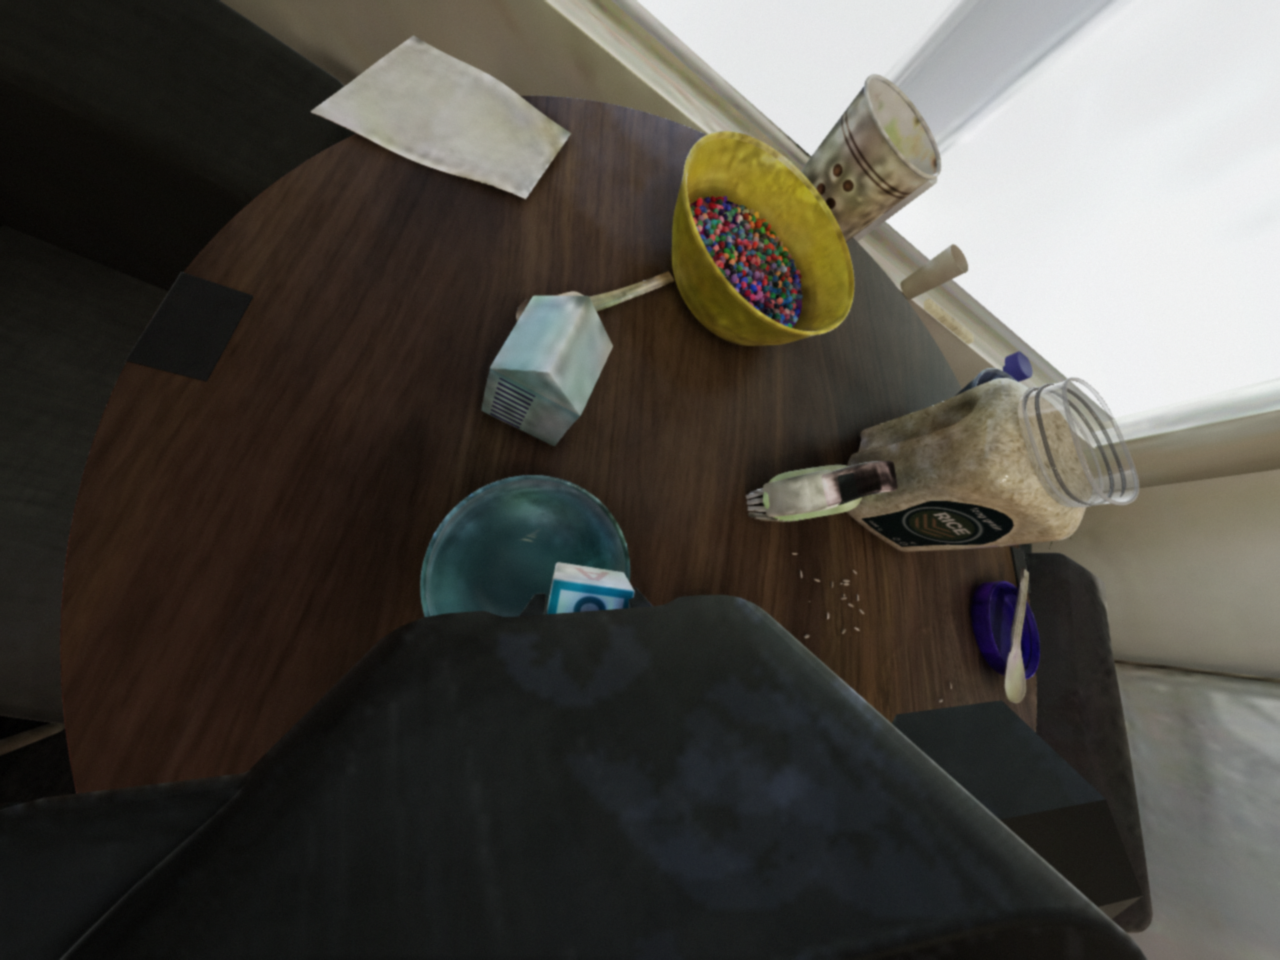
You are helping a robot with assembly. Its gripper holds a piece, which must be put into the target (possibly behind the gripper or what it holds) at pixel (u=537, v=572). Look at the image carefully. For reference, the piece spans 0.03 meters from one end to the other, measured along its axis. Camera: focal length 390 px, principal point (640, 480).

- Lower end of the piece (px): (584, 601)
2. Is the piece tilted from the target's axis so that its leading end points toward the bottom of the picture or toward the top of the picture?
Up
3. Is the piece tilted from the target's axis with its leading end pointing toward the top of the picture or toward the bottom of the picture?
Up
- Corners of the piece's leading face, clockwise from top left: (556, 561), (624, 571), (612, 640), (542, 632)
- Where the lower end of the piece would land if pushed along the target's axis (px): (576, 600)
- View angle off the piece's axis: 16°
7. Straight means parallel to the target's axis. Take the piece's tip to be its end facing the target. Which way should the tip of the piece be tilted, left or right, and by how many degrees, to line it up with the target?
Left, 15 degrees
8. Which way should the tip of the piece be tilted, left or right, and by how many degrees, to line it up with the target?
Left, 15 degrees
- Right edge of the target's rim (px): (627, 573)
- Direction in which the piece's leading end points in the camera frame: [-0.17, 0.01, 0.99]
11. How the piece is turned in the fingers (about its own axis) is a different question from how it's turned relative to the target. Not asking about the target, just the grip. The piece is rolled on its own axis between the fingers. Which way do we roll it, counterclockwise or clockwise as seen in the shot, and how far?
Counterclockwise, 12°
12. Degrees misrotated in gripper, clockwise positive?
+12°
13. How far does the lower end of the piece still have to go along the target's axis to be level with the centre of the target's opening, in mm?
Can't tell exactly when looking along the axis: about 3 to 22 mm. A side view would settle it.
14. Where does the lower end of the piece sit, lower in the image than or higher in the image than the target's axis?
Lower
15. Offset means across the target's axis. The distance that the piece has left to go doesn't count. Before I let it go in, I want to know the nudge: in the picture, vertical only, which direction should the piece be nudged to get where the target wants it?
Up
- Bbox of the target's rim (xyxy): [425, 478, 627, 678]
